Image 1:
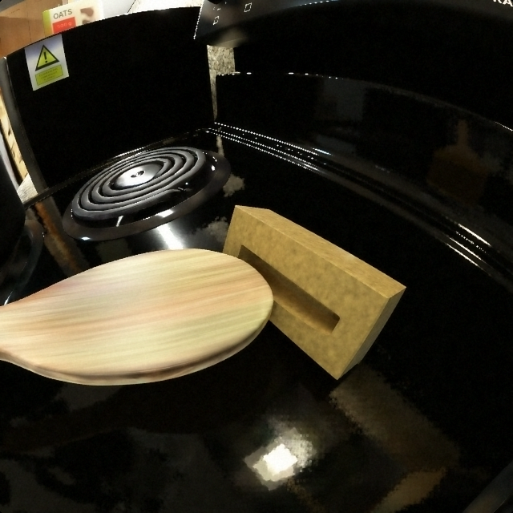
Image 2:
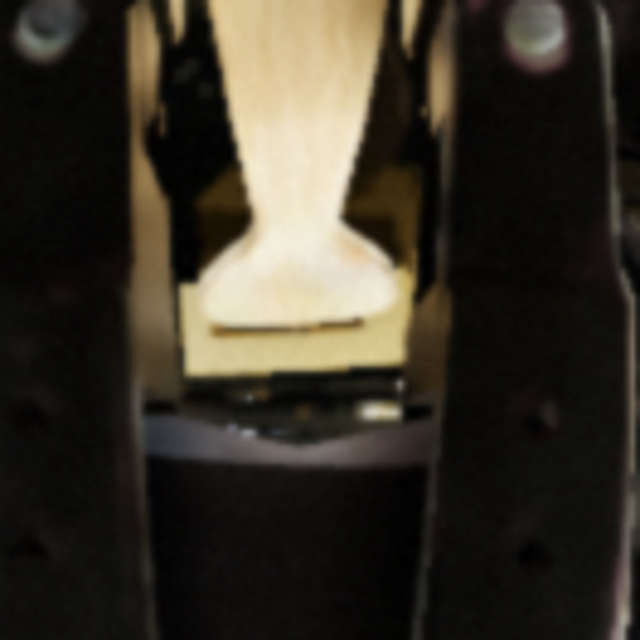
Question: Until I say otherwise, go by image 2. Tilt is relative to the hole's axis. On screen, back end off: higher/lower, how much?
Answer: Higher, 15°

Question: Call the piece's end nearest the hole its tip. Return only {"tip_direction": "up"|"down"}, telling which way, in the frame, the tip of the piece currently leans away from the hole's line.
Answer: {"tip_direction": "down"}

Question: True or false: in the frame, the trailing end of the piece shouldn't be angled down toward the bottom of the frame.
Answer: False

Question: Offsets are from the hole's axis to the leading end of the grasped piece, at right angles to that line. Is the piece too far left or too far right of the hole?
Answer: right

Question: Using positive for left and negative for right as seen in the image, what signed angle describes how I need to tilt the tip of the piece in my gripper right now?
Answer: -12°

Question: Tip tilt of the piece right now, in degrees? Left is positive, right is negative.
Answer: +12°

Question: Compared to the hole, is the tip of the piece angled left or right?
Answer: Left.
